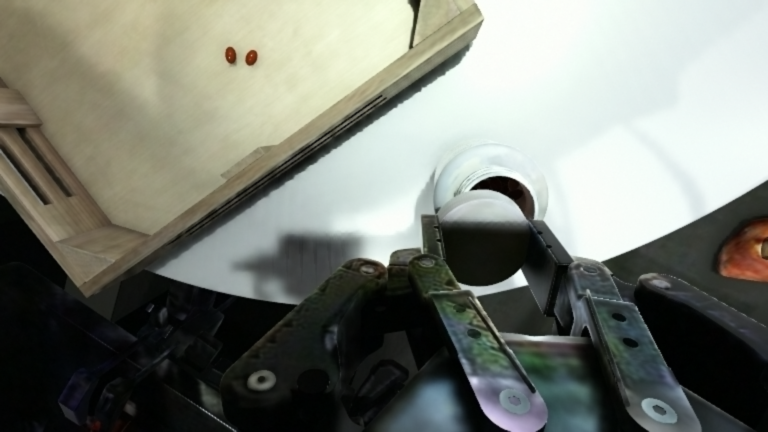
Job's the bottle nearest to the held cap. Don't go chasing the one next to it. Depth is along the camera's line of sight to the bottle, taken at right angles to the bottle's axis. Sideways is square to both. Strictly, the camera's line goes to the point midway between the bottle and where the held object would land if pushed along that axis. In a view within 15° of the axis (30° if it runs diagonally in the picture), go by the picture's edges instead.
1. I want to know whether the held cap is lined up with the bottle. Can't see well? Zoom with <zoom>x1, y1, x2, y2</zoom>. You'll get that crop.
<zoom>390, 110, 590, 310</zoom>
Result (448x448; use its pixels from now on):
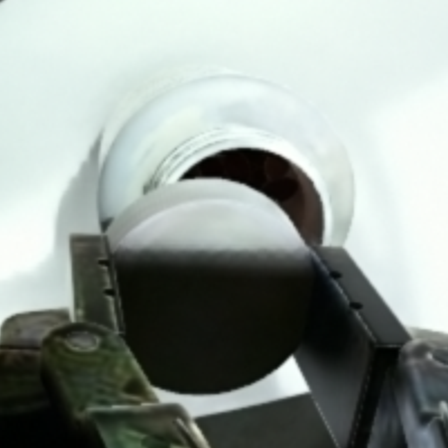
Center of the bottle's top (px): [241, 227]
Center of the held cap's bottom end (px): [196, 277]
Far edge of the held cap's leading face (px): [240, 356]
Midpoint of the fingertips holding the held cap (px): [196, 286]
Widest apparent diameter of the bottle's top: 184 px
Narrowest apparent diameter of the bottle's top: 171 px
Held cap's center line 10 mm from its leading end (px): [206, 301]
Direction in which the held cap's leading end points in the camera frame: [0.04, -0.40, 0.92]
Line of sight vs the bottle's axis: 15.1 deg
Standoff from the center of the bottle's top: 7.1 mm
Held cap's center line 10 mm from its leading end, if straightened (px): [202, 292]
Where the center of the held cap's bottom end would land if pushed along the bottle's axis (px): [192, 267]
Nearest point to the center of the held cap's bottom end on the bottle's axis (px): [247, 235]

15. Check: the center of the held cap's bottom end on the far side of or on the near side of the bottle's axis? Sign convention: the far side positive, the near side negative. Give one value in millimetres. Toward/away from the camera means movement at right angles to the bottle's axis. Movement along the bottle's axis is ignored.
2.9

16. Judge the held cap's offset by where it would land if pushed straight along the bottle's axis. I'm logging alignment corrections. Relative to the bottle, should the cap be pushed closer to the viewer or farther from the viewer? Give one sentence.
It should be pushed closer to the viewer.

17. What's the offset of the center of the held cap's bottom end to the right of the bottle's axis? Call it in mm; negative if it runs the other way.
-11.9

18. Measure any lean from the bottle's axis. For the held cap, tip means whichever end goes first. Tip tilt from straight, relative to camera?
11.2° toward the camera.
